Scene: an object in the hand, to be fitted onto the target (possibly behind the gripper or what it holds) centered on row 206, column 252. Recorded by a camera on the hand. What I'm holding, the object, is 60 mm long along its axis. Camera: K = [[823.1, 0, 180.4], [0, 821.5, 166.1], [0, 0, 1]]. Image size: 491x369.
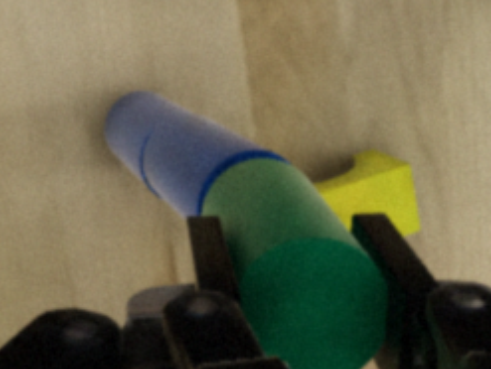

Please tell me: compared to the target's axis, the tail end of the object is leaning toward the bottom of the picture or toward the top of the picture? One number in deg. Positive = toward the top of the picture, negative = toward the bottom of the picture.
-1

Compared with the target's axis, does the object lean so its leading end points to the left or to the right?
Right

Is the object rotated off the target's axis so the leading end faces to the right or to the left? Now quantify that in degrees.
13 deg right
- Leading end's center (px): (260, 214)
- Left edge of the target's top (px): (197, 211)
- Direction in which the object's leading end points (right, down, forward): [-0.06, -0.25, 0.97]
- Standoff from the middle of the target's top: 6.5 mm
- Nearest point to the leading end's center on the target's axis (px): (262, 213)
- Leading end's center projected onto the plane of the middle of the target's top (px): (251, 207)
